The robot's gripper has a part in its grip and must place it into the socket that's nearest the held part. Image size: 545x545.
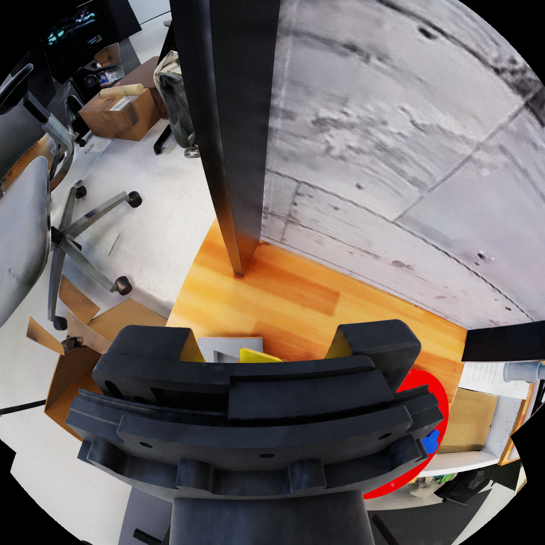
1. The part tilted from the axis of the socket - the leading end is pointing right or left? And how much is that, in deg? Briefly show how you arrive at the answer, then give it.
Leading end at (262, 376)
10 mm back along its center line: (262, 378)
If it were straight, that would be at (262, 379)
The difference has a component of 0.1 px left
At about 1.34 px/mm, that's 0.1 / 1.34 = 0.1 mm
Its back end leans asin(0.1 / 10) = 1° that way, so its leading end points right
Answer: right, 1°
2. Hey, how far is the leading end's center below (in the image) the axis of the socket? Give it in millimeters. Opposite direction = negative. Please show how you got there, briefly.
Leading end at (262, 376), socket at (231, 377)
Gap along the axis ≈ 28.6 mm
Pushed straight in, it lands at (261, 369)
Its miss has a component of 8.3 px toward the top of the picture
Scale that way ≈ 1.04 px/mm
Offset = 8.3 / 1.04 = 8.0 mm
Answer: -8.0
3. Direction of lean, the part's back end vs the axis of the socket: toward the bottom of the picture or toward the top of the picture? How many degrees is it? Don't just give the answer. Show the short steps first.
Leading end at (262, 376)
10 mm back along its center line: (262, 378)
If it were straight, that would be at (262, 379)
The difference has a component of 1.0 px toward the top of the picture
At about 1.26 px/mm, that's 1.0 / 1.26 = 0.8 mm
Its back end leans asin(0.8 / 10) = 5° that way, so its leading end points toward the bottom of the picture
Answer: up, 5°
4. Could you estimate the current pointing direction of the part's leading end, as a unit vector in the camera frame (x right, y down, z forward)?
[-0.05, 0.30, 0.95]
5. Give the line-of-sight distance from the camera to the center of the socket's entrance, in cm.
21.6 cm
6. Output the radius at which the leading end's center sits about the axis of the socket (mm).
29.2 mm
